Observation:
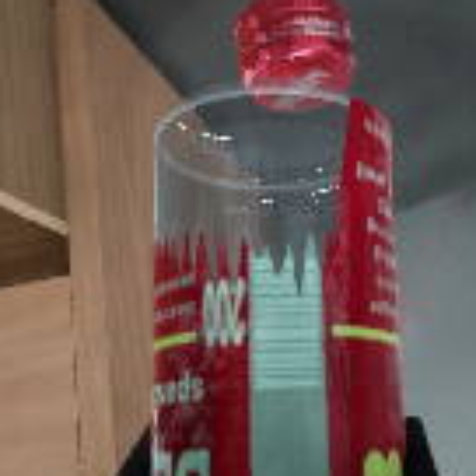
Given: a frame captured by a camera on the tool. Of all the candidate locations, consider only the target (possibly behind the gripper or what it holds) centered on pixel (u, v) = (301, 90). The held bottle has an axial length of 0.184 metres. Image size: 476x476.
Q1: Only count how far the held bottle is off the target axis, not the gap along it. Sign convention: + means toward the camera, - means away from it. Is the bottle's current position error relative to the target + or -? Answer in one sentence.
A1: The error is +.
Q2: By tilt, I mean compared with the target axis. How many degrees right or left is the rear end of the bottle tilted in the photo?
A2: 6.4° left.
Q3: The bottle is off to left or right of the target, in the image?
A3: Left
